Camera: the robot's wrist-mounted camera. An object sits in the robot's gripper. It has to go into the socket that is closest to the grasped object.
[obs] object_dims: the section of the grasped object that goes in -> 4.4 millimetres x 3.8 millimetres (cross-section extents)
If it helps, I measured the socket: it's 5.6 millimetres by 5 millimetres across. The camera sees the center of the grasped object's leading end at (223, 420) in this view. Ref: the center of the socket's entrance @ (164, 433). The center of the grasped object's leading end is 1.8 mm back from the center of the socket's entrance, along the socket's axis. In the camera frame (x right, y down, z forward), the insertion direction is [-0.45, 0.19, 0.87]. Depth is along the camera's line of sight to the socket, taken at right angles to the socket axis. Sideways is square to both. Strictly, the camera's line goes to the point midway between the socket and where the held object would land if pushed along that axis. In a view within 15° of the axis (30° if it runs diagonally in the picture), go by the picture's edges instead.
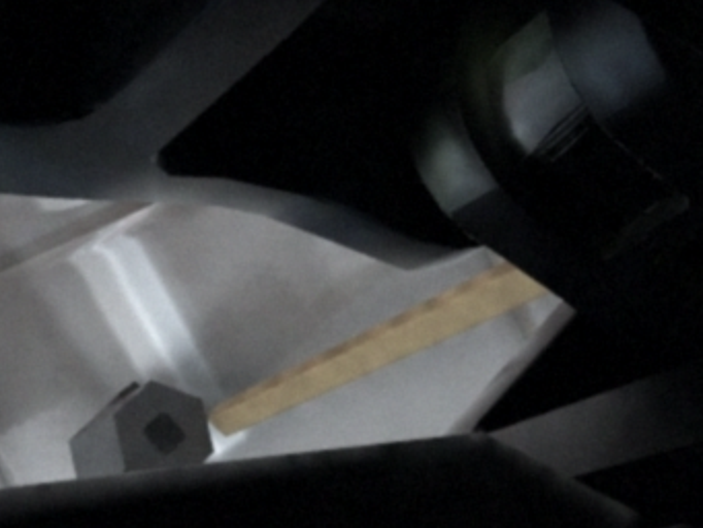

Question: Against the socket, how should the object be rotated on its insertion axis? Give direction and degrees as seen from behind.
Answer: Clockwise 9°

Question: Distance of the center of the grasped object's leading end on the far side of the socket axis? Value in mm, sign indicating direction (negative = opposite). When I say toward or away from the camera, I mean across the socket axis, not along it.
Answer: 8.9

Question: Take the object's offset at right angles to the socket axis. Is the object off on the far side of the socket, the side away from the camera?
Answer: Yes

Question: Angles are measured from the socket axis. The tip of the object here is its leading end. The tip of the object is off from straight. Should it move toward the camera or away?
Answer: away

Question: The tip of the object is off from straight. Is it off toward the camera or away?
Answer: toward

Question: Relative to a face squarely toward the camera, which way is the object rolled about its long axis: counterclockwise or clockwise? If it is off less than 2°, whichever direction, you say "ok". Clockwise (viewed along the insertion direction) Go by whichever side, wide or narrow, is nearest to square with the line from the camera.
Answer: Counterclockwise

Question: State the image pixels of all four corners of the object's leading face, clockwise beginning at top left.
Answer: (219, 402), (239, 421), (226, 438), (206, 419)

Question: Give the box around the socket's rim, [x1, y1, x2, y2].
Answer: [141, 409, 187, 457]

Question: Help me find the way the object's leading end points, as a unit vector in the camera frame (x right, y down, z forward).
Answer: [-0.57, 0.25, 0.78]

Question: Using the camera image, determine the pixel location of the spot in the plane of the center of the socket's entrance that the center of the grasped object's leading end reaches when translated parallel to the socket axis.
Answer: (218, 422)
